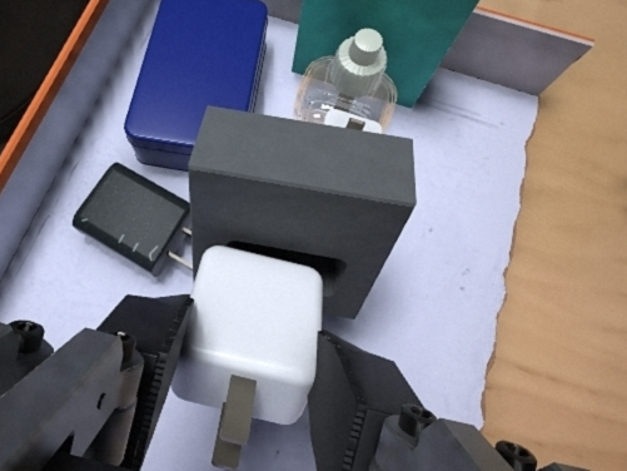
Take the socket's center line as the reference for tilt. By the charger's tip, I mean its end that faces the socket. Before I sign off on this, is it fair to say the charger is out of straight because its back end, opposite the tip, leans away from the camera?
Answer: No

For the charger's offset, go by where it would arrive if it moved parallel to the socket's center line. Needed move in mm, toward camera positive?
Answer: -5.2 mm

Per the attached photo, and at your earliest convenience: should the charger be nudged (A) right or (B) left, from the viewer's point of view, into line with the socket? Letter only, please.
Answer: A

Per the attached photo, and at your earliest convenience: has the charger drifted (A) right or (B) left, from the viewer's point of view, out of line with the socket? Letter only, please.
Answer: B

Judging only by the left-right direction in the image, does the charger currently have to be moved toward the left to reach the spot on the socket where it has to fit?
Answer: No

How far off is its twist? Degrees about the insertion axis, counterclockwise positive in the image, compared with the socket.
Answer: -5.0

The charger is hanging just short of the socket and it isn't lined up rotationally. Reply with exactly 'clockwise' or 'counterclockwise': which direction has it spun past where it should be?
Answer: clockwise
